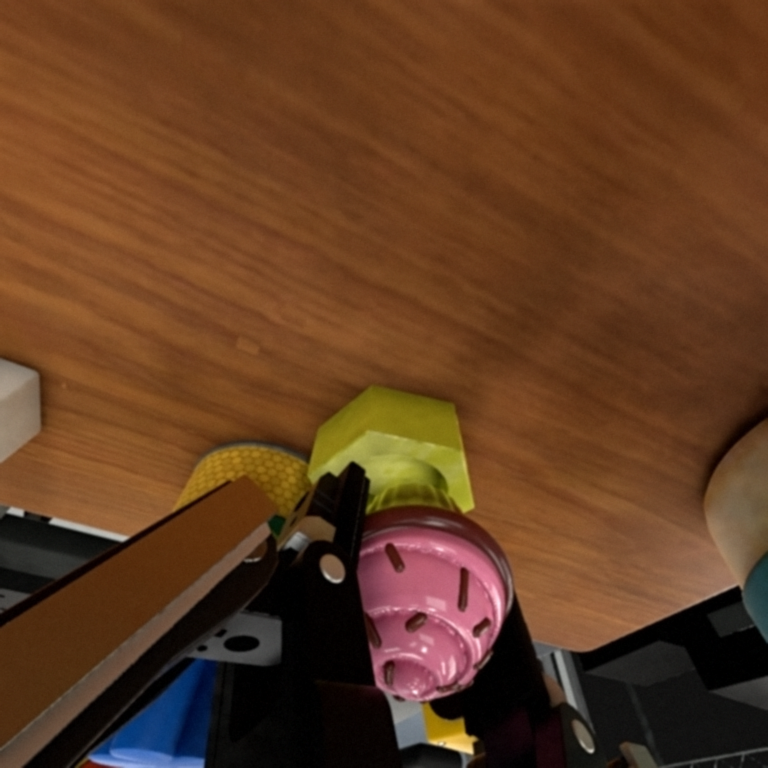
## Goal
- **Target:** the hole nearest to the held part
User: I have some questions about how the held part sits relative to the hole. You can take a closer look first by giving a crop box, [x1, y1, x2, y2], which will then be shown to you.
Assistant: [200, 330, 600, 730]
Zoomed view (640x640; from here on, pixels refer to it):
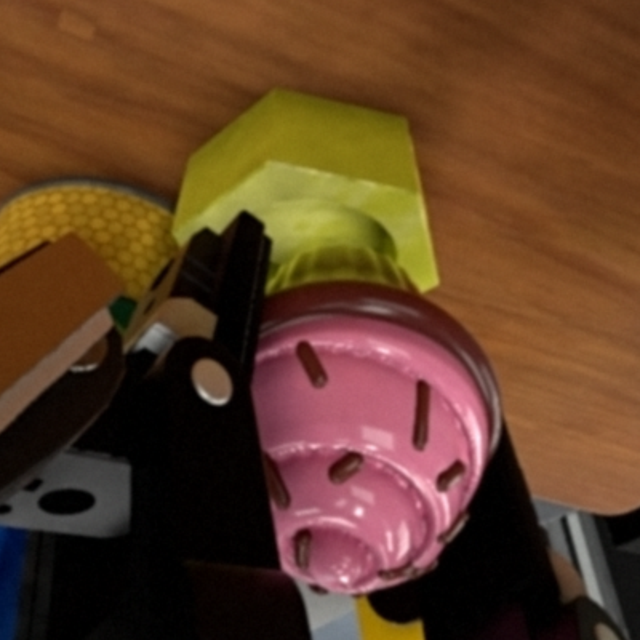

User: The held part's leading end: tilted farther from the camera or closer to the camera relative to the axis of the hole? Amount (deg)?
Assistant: 17.4° farther
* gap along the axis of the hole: 12.6 mm
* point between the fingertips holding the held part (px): [339, 328]
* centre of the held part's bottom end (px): [342, 309]

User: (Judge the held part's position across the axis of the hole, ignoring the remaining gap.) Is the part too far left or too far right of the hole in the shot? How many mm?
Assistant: Right, 7.3 mm
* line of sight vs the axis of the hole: 52.8°
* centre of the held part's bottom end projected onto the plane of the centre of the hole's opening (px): [340, 259]
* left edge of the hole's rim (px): [220, 259]
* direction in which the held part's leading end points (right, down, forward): [0.06, -0.33, 0.94]
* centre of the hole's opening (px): [308, 260]
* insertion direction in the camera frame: [0.03, -0.60, 0.80]

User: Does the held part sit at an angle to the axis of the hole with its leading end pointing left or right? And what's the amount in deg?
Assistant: 1.0° right
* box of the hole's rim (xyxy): [220, 200, 398, 311]

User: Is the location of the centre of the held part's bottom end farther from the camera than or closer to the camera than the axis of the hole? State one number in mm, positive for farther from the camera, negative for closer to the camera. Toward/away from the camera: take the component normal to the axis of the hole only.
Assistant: -0.5
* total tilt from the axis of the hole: 17.4°
